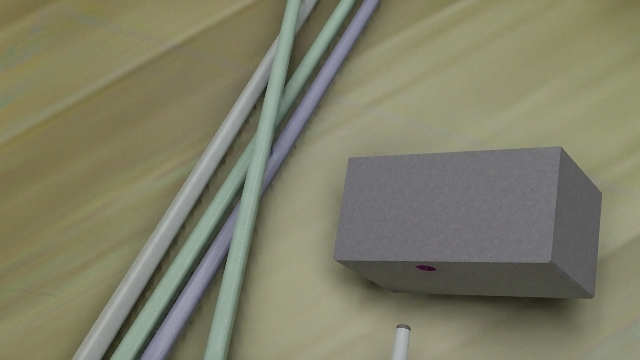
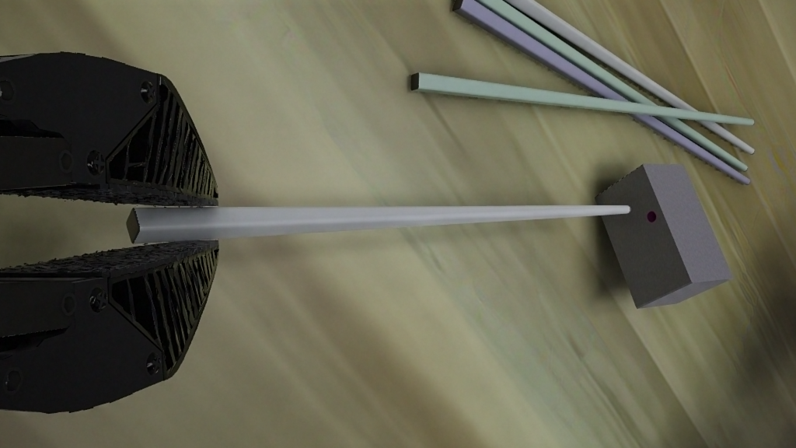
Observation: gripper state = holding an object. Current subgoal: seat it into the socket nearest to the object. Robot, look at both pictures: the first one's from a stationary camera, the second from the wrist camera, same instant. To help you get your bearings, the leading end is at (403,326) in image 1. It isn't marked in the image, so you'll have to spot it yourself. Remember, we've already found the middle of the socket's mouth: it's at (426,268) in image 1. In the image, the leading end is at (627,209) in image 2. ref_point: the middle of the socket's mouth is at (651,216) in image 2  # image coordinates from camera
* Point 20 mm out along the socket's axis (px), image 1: (416,338)
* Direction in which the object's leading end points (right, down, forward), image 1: [0.17, -0.86, 0.47]
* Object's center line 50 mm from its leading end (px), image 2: (566,211)
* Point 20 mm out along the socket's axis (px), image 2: (623,217)
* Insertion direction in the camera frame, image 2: [0.86, -0.03, 0.50]
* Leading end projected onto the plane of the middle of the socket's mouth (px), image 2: (651,208)
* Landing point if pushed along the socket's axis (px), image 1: (411,266)
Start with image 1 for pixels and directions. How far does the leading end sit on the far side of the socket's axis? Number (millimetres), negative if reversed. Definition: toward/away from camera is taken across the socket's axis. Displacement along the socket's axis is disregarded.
0
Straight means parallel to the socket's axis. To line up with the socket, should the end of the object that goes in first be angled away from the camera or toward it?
toward
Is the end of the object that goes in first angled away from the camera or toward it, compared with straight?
away
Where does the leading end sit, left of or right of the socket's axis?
Left
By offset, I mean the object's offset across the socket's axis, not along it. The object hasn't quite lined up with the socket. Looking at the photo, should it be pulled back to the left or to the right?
It should be pulled back to the right.
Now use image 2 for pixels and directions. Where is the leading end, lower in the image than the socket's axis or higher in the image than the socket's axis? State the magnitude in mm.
Higher, 4 mm
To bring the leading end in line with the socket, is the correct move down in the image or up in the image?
Down
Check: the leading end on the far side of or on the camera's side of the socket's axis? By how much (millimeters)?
0 mm
